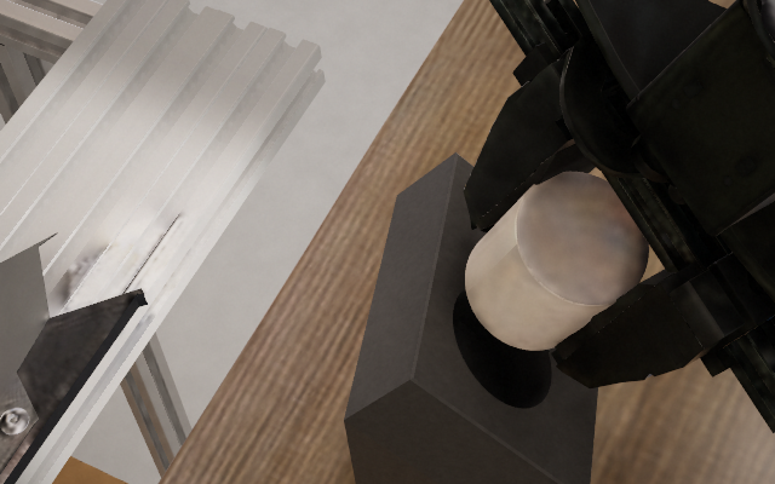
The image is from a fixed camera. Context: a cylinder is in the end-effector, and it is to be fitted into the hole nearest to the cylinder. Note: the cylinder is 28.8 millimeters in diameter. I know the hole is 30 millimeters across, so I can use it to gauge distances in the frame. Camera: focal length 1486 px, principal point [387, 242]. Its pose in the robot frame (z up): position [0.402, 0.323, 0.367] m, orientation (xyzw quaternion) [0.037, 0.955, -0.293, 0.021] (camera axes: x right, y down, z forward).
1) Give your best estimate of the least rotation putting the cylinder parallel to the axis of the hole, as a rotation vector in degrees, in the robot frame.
[10, -24, 9]
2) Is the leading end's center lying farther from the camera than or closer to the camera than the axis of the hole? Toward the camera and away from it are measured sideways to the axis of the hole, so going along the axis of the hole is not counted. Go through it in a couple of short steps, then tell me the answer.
Leading end at [526, 287], hole at [503, 345]
Gap along the axis ≈ 11.4 mm
Pushed straight in, it lands at [490, 310]
Its miss has a component of 7.3 px farther from the camera
Scale that way ≈ 2.65 px/mm
Offset = 7.3 / 2.65 = 2.8 mm
So: farther
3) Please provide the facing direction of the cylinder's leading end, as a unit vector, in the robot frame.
[0.33, -0.22, -0.92]
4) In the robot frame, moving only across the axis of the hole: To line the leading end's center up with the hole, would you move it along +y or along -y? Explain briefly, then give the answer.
Move down in the image ≈ 8.0 mm, along [-0.45, 0.78, -0.43]
Move farther from the camera ≈ -2.8 mm, along [-0.56, -0.62, -0.54]
y: 8.0 × 0.78 + -2.8 × -0.62 = 8.0 mm
So: +y
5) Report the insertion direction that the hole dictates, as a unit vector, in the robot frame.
[0.69, 0.00, -0.72]
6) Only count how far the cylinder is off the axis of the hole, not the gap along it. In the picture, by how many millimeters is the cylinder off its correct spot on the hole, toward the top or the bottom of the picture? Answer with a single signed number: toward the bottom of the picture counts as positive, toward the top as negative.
-8.0 mm
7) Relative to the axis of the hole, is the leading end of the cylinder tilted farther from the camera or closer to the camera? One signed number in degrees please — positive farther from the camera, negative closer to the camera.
27
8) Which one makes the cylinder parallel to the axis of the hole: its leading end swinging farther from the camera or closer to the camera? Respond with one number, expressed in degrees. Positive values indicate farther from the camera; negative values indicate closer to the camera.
-27
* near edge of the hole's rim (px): [468, 367]
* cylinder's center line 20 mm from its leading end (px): [562, 255]
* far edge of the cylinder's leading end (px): [574, 256]
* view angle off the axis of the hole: 54°
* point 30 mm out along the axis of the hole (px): [604, 284]
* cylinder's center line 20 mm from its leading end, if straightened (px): [594, 245]
